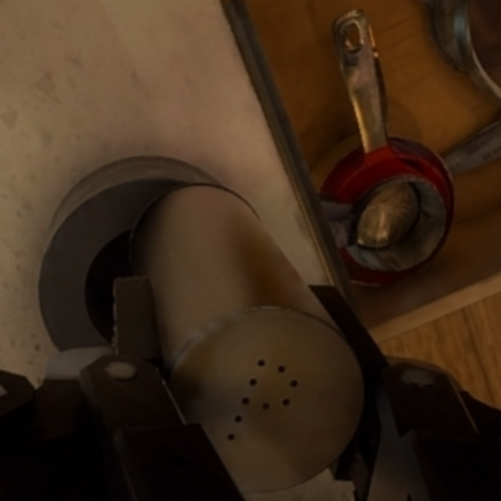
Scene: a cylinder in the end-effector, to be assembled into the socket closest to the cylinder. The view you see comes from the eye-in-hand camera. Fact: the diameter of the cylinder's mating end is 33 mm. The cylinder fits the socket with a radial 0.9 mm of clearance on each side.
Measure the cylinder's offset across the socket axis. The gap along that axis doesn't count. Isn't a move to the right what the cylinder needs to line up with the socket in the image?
No
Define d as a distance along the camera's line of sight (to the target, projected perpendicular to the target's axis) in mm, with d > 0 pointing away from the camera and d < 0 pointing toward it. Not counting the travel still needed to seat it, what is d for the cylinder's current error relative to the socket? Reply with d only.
-8.4
